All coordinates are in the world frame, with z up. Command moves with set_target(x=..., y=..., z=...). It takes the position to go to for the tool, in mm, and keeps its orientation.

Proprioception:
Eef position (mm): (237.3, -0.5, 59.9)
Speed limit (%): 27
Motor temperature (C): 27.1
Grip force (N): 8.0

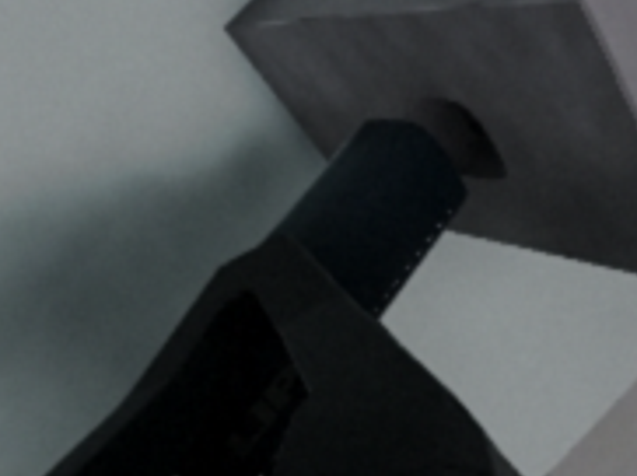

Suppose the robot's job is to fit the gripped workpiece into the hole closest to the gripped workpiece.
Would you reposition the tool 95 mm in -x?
set_target(x=142.3, y=-0.5, z=59.9)
